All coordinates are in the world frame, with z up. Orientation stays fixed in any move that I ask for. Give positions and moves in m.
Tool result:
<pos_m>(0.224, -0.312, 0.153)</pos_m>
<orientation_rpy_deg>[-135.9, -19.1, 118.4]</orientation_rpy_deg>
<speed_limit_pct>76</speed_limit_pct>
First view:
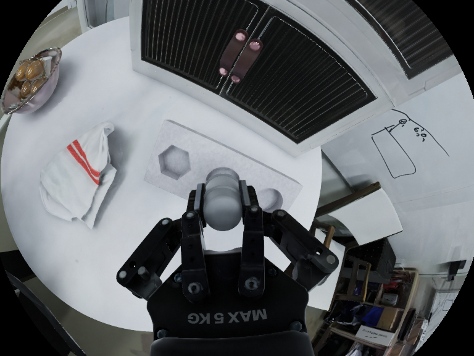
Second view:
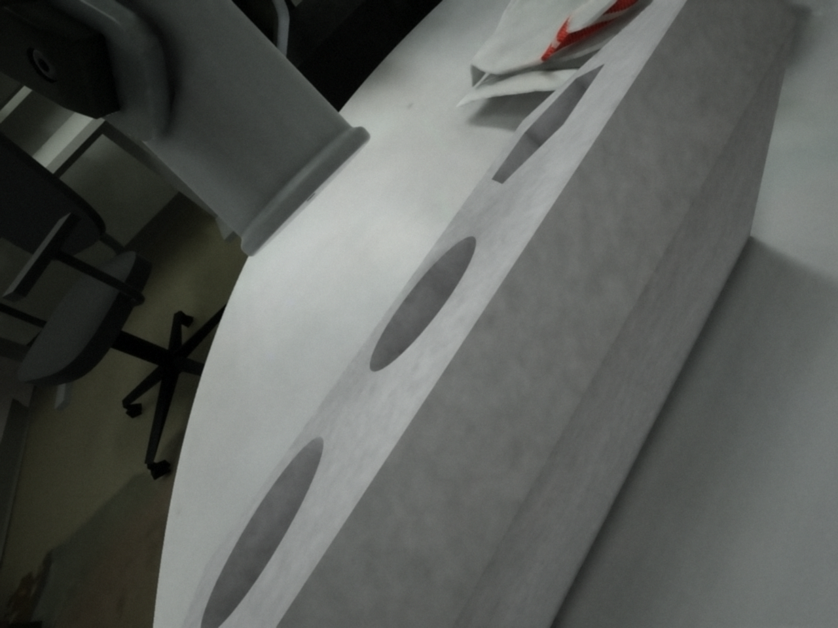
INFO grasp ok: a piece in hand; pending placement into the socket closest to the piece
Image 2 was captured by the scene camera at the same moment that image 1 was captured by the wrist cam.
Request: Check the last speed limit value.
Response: 76%
